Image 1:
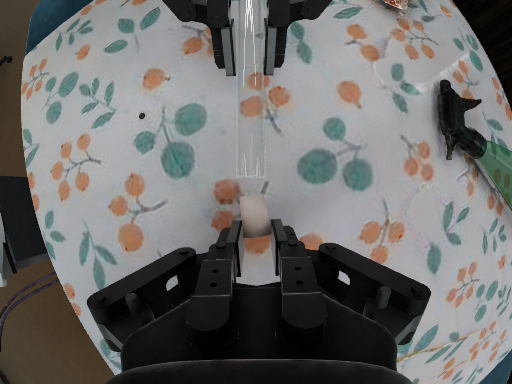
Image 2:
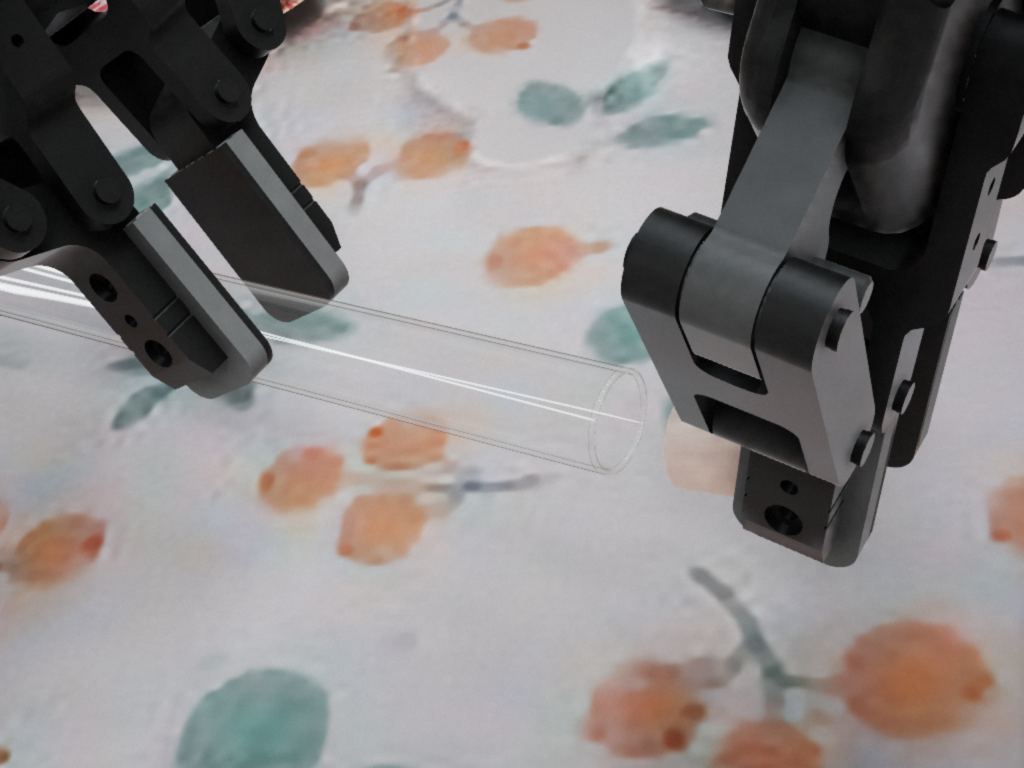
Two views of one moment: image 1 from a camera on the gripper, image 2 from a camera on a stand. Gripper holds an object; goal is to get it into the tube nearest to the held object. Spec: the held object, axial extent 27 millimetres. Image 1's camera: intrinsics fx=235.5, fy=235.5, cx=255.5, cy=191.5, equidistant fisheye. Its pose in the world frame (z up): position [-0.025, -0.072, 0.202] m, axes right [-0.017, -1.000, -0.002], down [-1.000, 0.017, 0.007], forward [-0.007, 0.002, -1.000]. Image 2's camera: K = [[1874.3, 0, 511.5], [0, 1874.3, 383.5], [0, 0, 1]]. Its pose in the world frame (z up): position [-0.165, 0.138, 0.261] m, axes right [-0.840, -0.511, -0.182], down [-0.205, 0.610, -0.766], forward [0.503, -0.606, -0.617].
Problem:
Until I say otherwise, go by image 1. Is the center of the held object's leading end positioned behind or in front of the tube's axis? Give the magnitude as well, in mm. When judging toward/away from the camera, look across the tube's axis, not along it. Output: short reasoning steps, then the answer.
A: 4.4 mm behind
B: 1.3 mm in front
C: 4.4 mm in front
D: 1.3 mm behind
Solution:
Image 1: leading end at (251, 195), tube at (251, 177)
Image 2: leading end at (680, 442), tube at (621, 422)
Let g be the gap along the axis, d the offset away from image 1's camera, and s the offset to the right in image 1
s ≈ -0.1 mm
In image 1 it looks 11.7 mm out along the axis: 1.0 g + 0.06 d = 11.7
In image 2 it looks 1.0 mm across the axis (down is positive): 0.71 d - 0.7 s = 1.0
Solving: g = 11.6 mm, d = 1.3 mm
Answer: D

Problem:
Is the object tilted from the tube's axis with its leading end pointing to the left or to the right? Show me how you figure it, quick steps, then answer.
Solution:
Leading end at (251, 195)
20 mm back along its center line: (256, 225)
If it were straight, that would be at (251, 225)
The difference has a component of 4.3 px to the right
At about 1.52 px/mm, that's 4.3 / 1.52 = 2.8 mm
Its back end leans asin(2.8 / 20) = 8° that way, so its leading end points to the left
Answer: Left

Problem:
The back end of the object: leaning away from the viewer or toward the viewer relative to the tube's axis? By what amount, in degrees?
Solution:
4° toward

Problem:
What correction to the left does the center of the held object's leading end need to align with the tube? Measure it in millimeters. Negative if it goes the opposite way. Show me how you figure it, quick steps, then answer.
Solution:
Leading end at (251, 195), tube at (251, 177)
Gap along the axis ≈ 11.7 mm
Pushed straight in, it lands at (251, 177)
Its miss has a component of 0.2 px to the left
Scale that way ≈ 1.53 px/mm
Offset = 0.2 / 1.53 = 0.1 mm
Answer: -0.1
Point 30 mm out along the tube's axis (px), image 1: (252, 223)
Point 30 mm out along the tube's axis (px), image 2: (775, 460)
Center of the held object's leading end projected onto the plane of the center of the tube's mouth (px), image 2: (621, 428)

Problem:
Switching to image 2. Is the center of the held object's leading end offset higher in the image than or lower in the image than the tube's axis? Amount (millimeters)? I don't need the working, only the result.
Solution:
1.0 mm lower

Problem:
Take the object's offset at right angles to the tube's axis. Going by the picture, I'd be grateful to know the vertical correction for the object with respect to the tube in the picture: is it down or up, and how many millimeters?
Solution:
Up, 1.0 mm
